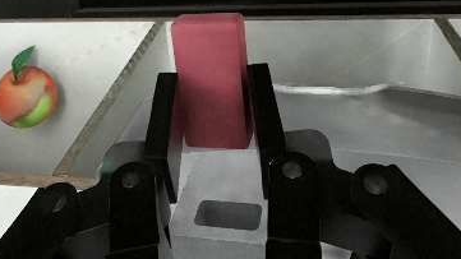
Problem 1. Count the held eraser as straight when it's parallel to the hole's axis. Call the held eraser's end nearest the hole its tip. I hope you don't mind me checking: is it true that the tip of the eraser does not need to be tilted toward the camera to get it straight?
Yes
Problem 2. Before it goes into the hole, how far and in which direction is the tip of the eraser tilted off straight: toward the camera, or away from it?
4° toward the camera
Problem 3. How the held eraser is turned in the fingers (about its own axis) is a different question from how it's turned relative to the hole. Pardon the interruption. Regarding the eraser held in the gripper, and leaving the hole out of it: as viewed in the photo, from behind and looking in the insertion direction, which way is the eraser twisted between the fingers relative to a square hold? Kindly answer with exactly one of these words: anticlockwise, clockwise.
clockwise
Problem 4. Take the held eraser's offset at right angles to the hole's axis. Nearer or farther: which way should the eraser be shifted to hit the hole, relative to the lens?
Farther
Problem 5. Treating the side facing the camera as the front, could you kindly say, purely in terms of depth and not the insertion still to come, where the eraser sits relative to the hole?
In front of it
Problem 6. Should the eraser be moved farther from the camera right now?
Yes
